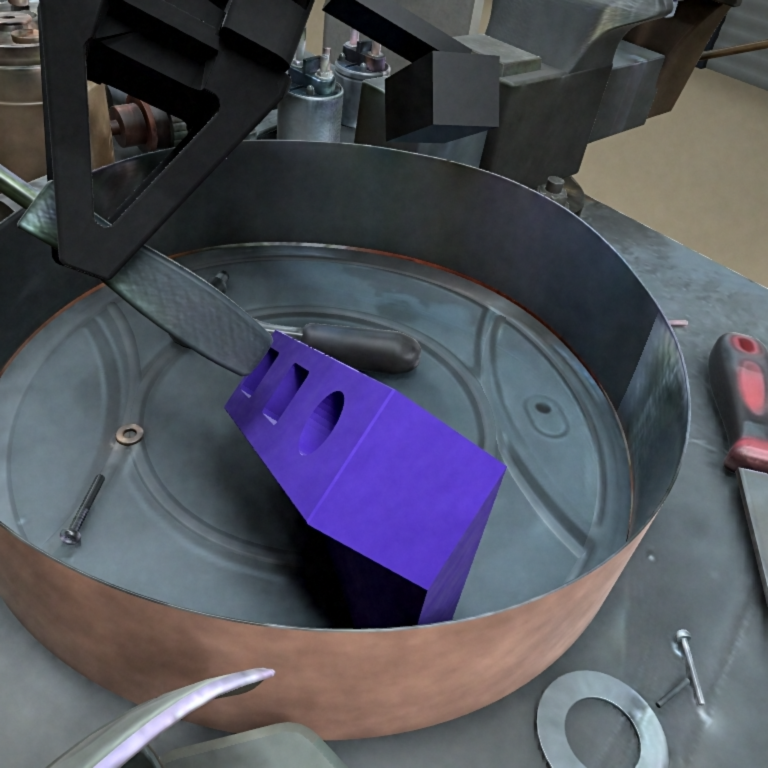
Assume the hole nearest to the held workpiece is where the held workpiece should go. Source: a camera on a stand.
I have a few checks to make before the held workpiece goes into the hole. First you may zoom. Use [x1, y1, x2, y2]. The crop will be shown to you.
[70, 210, 340, 480]
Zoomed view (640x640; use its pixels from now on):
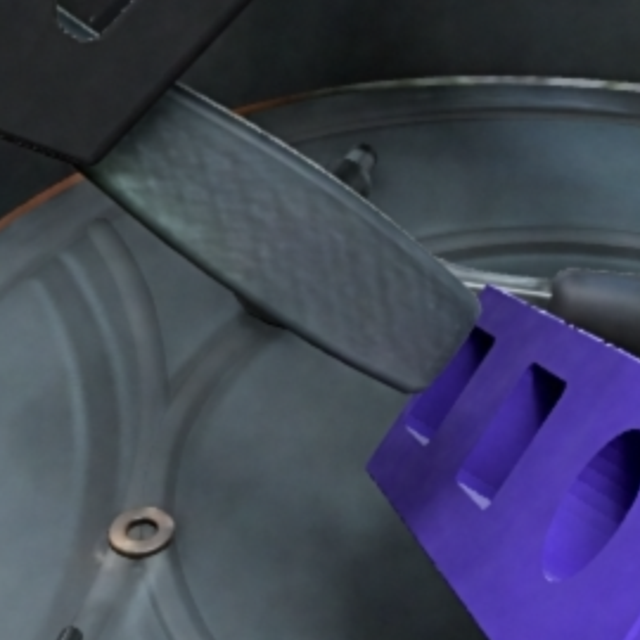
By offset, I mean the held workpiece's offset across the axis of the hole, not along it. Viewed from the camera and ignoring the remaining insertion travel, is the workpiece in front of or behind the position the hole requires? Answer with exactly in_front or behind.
behind
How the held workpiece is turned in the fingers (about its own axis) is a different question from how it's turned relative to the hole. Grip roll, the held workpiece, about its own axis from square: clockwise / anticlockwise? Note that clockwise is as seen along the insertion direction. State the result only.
Clockwise
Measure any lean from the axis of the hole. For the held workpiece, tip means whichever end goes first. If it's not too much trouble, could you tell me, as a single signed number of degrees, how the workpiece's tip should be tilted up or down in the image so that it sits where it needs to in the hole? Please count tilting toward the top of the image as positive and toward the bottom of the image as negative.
+2°
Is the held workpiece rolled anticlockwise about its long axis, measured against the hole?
No
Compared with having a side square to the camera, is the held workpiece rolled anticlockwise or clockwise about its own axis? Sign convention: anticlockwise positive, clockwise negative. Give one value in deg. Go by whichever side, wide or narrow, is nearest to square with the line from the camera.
-3
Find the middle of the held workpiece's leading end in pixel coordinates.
[450, 347]
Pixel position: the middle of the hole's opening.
[509, 432]
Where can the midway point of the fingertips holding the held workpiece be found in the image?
[22, 145]
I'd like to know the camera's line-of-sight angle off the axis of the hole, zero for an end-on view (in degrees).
73°
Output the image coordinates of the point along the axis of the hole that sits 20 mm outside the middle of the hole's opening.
[392, 359]
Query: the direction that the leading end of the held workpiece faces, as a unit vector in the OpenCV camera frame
[0.74, 0.54, 0.40]
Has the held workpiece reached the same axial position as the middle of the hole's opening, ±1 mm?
No
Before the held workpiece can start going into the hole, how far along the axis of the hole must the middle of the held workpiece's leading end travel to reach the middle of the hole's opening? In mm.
13.1 mm
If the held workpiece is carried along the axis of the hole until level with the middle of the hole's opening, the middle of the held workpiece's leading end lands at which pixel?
[524, 395]
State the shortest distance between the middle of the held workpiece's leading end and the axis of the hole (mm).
6.9 mm
